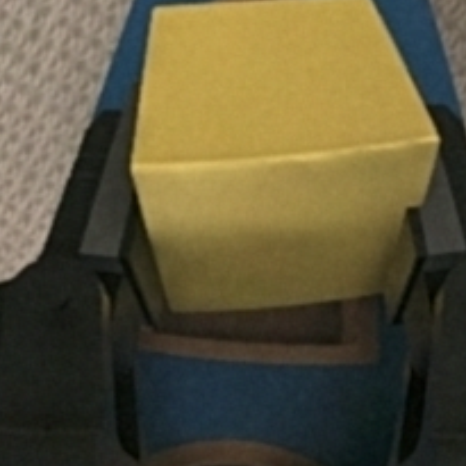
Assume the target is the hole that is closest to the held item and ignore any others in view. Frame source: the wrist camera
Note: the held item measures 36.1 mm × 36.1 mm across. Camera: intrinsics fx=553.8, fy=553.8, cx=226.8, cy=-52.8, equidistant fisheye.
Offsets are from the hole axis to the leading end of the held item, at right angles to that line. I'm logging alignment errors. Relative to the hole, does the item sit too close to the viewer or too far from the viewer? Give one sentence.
It sits too far from the viewer.
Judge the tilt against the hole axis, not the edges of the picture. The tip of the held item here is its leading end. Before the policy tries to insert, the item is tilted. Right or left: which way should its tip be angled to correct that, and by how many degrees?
Left, 5 degrees
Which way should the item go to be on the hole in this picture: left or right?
left
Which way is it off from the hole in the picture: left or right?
Right
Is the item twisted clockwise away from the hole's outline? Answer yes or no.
No
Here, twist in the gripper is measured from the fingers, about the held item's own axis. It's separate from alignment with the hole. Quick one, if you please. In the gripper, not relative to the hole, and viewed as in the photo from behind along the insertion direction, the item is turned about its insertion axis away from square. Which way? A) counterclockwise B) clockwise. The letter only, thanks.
A
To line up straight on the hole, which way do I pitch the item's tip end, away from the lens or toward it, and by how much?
Away from the lens, 7°
